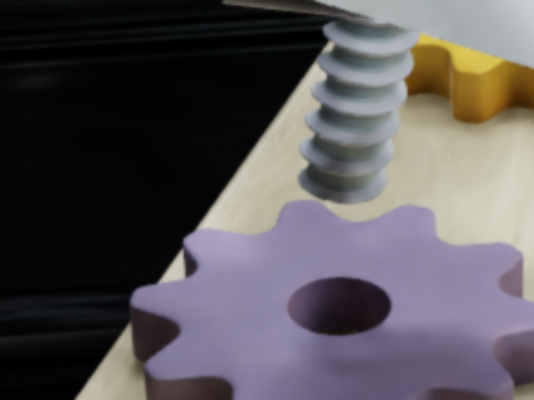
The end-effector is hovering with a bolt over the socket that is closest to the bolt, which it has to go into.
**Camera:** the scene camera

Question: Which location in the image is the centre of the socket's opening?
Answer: (339, 305)

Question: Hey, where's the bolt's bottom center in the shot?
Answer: (340, 187)

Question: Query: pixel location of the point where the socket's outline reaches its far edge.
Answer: (338, 276)

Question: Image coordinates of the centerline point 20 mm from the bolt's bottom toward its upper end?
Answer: (371, 41)

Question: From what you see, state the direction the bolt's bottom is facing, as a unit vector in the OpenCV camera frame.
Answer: [-0.17, 0.90, 0.40]

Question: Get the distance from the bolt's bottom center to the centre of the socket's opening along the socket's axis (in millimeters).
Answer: 20 mm

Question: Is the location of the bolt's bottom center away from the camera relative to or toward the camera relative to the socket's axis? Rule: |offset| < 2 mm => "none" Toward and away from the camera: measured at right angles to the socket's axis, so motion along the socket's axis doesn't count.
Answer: toward

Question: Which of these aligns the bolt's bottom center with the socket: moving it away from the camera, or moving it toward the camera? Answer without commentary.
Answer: away

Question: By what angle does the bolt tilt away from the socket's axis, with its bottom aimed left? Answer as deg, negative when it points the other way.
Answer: +12

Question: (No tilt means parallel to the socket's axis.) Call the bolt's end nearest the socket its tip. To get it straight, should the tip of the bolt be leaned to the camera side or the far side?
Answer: Lean it 2° to the far side.

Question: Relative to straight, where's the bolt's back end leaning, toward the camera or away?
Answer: It's leaning away from the camera.

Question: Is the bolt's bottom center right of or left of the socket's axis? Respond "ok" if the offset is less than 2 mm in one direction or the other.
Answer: ok
